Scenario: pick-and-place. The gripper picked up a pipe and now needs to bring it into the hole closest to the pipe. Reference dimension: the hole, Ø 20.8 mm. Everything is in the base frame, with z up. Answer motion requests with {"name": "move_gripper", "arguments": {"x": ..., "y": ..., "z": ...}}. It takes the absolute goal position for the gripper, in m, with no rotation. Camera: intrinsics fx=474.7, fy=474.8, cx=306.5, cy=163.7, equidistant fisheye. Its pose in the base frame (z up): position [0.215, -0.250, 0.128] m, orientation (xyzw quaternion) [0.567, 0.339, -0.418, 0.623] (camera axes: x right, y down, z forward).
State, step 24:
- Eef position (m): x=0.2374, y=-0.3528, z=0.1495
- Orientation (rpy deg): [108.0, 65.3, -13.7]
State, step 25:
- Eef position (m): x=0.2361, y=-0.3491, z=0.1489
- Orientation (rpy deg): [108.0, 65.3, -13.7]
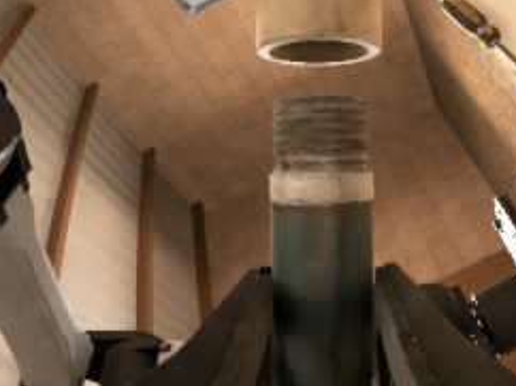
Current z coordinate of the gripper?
0.1489 m

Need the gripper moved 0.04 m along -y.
{"name": "move_gripper", "arguments": {"x": 0.2361, "y": -0.3891, "z": 0.1489}}
